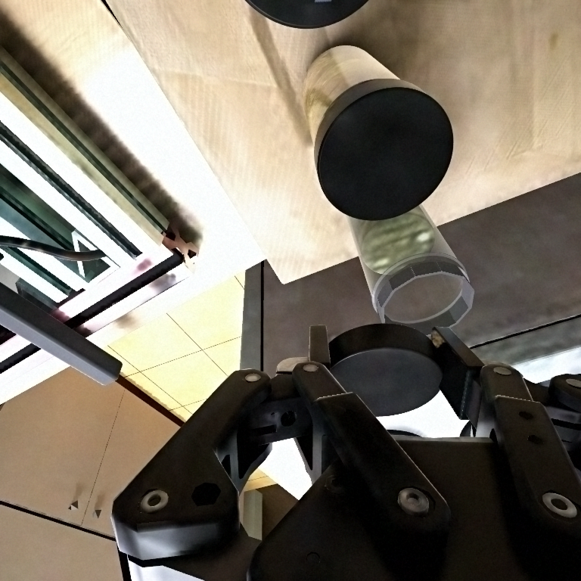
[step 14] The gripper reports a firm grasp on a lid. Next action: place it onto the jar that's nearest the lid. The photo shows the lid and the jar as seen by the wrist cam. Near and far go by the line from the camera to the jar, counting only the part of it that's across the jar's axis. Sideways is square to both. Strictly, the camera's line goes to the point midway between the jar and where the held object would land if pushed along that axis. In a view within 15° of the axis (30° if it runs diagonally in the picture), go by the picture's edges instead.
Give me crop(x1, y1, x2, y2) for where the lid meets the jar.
crop(240, 120, 550, 430)
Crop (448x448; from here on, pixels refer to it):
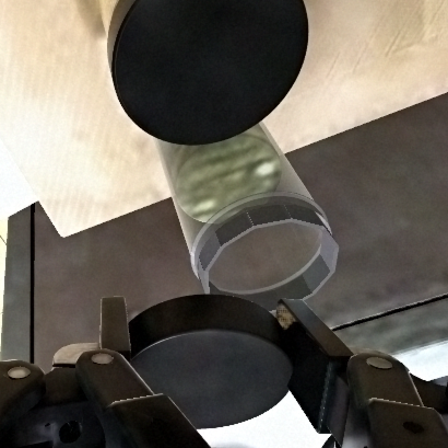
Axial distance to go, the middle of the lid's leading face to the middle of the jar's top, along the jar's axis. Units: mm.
23.4 mm
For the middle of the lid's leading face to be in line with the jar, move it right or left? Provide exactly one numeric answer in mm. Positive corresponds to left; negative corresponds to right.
-29.3
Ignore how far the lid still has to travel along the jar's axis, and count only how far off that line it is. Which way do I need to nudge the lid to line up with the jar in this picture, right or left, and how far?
Right, 29.3 mm
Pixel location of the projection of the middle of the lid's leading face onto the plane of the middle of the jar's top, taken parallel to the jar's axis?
(182, 294)
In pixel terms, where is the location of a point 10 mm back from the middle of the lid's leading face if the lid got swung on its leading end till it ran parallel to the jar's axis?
(206, 377)
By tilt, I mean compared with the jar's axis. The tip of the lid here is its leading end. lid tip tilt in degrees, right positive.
5
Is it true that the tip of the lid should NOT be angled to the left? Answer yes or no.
no
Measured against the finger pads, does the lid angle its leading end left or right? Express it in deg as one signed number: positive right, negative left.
0
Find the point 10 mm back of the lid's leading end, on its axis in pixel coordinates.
(202, 377)
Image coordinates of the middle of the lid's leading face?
(198, 349)
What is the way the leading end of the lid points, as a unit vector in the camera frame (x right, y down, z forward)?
[0.04, -0.67, 0.74]
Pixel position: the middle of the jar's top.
(269, 271)
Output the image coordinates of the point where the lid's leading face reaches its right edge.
(283, 330)
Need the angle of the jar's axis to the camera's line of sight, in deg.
49 degrees
